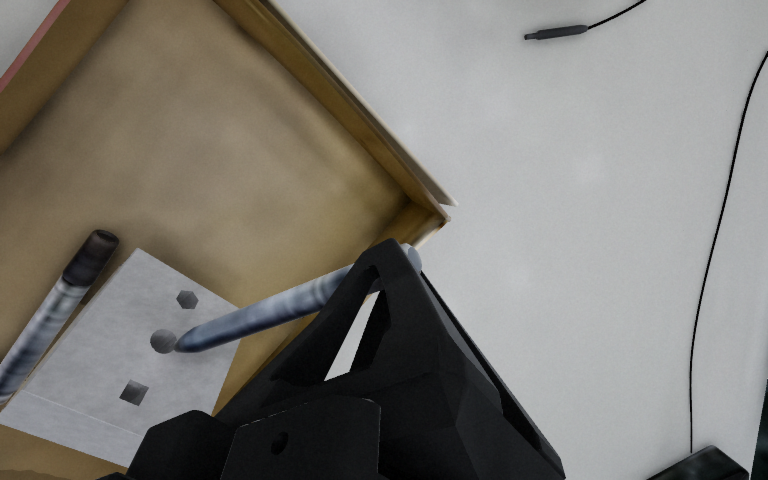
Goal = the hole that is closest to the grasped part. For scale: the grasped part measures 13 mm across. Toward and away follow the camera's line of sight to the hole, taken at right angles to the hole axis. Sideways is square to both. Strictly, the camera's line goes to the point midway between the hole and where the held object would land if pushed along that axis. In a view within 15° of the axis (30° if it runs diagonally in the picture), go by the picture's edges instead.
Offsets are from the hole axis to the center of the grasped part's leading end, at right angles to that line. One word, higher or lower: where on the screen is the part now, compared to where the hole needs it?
lower
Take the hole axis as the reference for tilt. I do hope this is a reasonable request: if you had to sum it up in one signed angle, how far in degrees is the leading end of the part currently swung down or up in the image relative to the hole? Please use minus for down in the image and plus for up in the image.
+10°
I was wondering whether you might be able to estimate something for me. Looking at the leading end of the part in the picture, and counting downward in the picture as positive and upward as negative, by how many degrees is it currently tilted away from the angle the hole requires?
-10°
